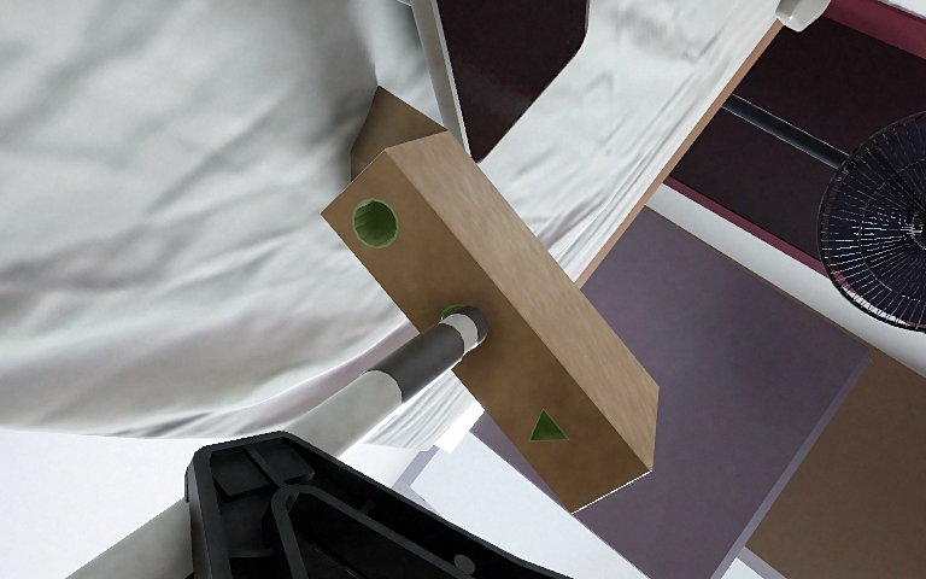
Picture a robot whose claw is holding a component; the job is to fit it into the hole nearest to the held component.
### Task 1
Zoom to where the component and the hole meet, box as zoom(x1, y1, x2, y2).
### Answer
zoom(410, 270, 540, 400)
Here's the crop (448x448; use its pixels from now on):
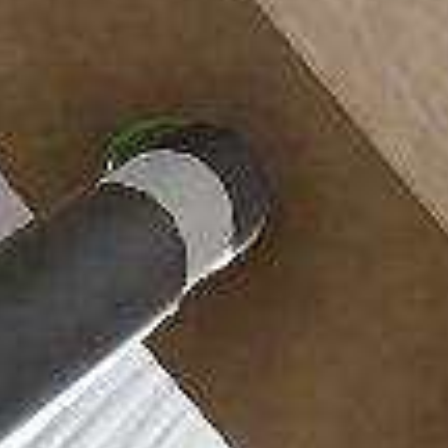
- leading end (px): (207, 186)
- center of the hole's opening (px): (178, 198)
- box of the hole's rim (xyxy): [104, 124, 253, 270]
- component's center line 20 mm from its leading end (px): (96, 271)
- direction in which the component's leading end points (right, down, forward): [0.35, -0.22, 0.91]
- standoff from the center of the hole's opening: 2.8 mm
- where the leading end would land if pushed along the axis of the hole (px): (218, 172)

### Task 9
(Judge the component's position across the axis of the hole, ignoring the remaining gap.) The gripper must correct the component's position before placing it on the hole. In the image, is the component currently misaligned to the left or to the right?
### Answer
To the right

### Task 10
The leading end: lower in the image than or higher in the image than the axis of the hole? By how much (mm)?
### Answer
2.3 mm higher

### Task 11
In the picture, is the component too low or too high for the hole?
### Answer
It's too high in the picture.

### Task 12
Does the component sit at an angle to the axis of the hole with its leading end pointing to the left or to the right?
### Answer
right

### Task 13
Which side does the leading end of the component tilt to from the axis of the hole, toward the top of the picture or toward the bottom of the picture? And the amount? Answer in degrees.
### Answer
5° down

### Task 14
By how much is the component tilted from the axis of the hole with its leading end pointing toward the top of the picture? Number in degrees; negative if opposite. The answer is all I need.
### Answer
-5
